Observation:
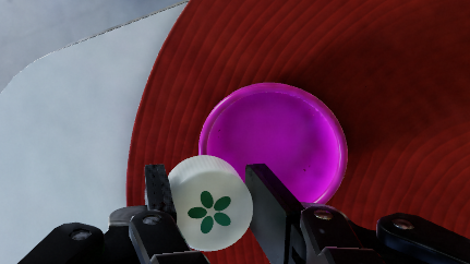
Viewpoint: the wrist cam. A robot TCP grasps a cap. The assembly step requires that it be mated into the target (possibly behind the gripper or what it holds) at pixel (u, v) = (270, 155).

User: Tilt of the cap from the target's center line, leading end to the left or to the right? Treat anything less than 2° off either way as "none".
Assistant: left

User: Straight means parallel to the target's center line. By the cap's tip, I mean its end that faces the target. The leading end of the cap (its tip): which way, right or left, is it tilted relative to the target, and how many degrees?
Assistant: Left, 16°

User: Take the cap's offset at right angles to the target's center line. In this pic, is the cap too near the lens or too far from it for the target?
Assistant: Too far

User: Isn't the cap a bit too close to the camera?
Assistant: No

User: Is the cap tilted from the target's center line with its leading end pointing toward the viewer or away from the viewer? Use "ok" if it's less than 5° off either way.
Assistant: ok

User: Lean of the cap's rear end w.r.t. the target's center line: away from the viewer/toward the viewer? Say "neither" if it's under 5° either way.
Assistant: neither
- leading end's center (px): [202, 192]
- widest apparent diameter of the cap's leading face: 80 px
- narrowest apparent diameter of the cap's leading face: 75 px
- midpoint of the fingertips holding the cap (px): [204, 189]
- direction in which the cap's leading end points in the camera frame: [-0.07, -0.15, 0.99]
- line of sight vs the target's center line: 20°
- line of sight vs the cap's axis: 25°
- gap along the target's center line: 26.0 mm
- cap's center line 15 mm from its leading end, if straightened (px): [198, 211]
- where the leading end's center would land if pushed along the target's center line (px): [207, 167]
